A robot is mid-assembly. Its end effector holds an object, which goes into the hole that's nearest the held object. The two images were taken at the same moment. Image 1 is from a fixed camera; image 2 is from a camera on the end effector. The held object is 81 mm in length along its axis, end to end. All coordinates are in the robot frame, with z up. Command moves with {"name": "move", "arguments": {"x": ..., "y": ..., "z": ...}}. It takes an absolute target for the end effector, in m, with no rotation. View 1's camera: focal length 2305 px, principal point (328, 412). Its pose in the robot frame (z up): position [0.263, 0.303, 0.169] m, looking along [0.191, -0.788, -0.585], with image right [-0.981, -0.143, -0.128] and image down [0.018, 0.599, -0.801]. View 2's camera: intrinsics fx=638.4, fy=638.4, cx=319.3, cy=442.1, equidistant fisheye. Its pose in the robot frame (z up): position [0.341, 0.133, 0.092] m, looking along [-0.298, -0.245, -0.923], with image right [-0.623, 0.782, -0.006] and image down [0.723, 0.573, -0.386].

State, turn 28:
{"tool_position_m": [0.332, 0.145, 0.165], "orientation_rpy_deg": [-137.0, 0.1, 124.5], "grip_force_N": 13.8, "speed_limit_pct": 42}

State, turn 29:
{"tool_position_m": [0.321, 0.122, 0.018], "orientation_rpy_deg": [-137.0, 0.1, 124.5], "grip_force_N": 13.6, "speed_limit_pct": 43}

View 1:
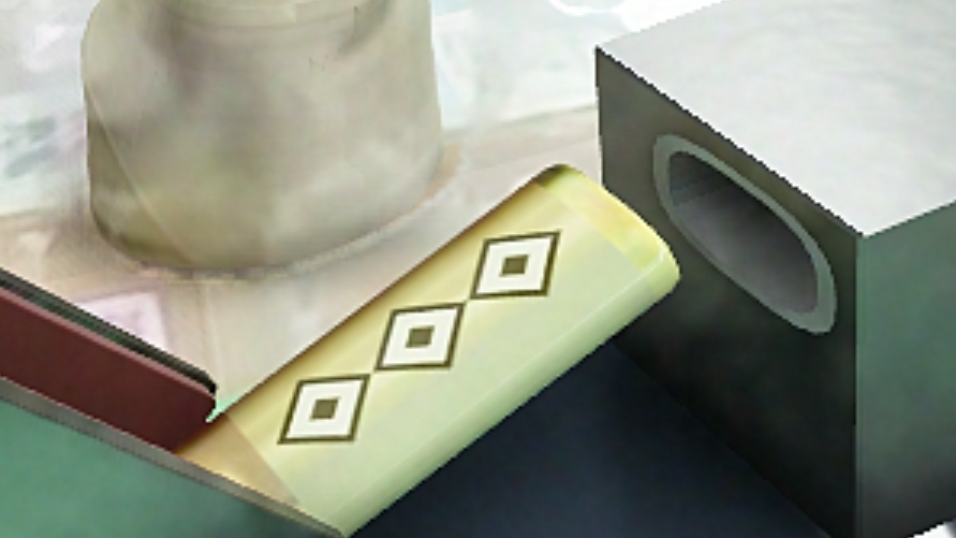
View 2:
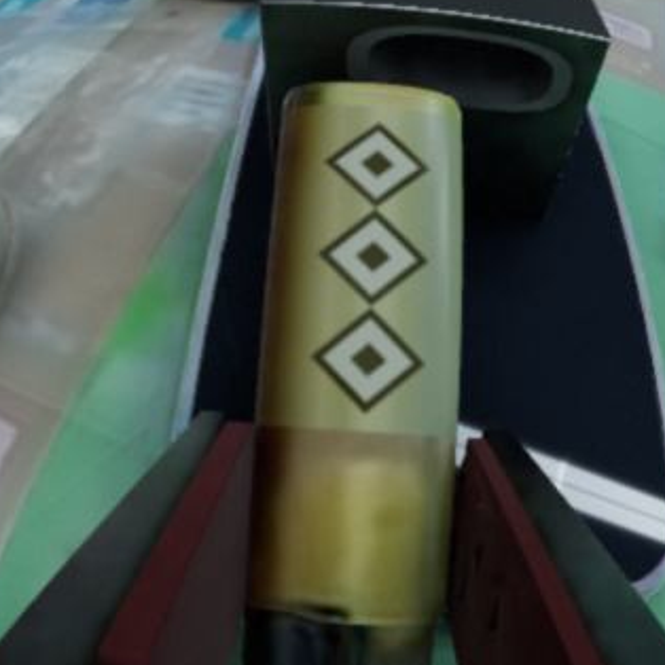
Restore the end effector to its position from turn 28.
{"name": "move", "arguments": {"x": 0.332, "y": 0.145, "z": 0.165}}
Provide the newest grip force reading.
13.6 N
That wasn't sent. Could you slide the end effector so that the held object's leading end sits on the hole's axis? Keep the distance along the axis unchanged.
{"name": "move", "arguments": {"x": 0.314, "y": 0.132, "z": 0.020}}
